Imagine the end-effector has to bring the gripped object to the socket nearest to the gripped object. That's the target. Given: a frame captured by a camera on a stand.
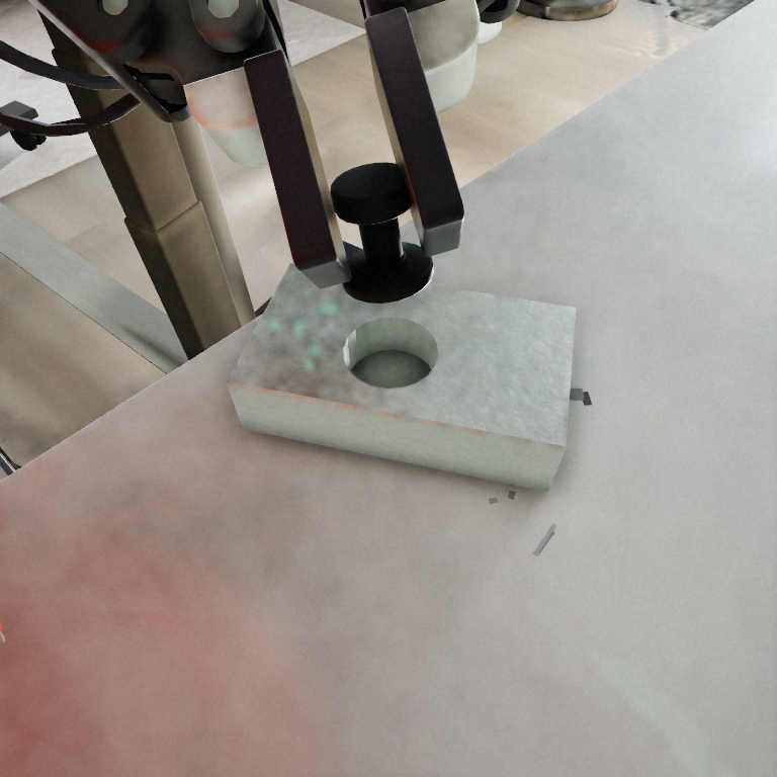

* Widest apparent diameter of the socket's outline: 95 px
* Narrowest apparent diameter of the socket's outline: 71 px
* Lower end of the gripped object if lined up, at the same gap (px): (389, 276)
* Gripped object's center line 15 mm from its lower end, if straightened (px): (386, 218)

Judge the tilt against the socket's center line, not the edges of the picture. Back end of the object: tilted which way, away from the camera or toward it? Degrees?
Away from the camera, 8°

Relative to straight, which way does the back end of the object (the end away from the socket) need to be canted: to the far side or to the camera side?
Camera side

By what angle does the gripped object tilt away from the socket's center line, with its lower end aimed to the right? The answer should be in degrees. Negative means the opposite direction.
8
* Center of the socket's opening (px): (390, 351)
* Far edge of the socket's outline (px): (390, 317)
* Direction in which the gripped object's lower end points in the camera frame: [0.15, 0.71, 0.69]
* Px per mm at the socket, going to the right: 4.0
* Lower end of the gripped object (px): (388, 277)
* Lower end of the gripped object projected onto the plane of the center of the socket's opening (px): (389, 352)
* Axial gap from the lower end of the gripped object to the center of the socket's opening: 24 mm

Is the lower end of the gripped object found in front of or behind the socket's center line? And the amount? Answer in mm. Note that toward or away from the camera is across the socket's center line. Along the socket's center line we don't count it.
0 mm

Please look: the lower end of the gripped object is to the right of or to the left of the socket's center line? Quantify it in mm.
0 mm
